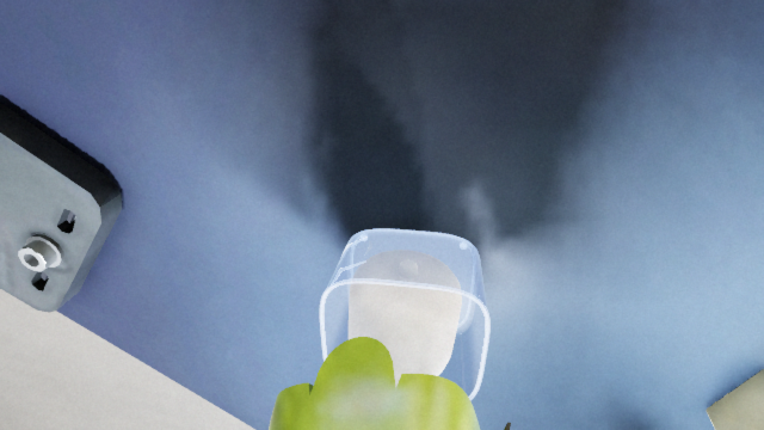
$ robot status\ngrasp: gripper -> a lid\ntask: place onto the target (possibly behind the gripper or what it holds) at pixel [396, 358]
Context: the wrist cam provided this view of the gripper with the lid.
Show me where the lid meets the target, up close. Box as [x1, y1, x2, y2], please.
[280, 250, 460, 430]
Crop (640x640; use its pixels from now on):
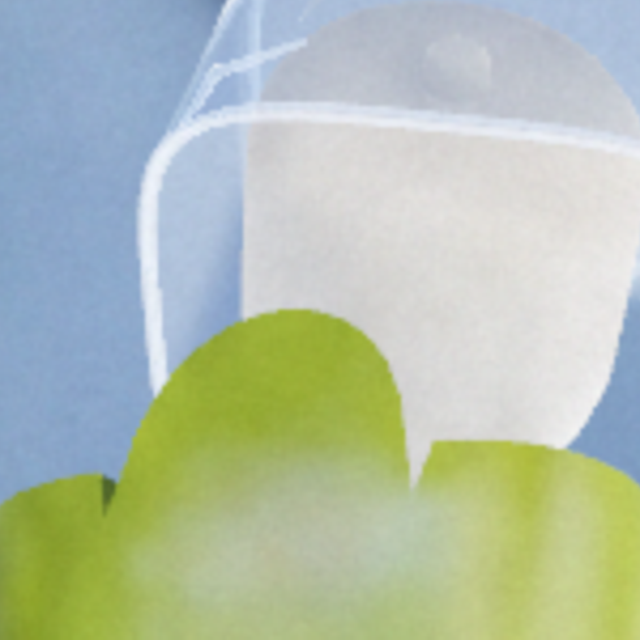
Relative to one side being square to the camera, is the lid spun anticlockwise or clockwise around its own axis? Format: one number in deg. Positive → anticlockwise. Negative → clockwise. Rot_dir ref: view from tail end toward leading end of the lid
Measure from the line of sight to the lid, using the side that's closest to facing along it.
18
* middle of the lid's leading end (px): (384, 513)
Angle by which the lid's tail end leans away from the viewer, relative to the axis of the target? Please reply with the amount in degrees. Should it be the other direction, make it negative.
8
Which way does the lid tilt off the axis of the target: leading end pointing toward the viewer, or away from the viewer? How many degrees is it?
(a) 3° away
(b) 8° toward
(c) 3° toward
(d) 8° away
b
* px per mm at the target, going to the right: 13.2
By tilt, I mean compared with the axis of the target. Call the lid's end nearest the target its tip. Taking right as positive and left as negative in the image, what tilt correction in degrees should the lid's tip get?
5°
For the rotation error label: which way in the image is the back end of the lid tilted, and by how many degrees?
Right, 5°
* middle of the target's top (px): (415, 386)
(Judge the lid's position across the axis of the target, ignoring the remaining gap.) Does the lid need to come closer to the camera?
No.
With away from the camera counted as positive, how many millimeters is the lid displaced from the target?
-2 mm
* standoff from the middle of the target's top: 14 mm
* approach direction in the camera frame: [0.15, -0.48, 0.86]
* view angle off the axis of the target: 48°
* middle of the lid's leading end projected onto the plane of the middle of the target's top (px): (409, 362)
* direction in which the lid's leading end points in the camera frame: [0.08, -0.61, 0.79]
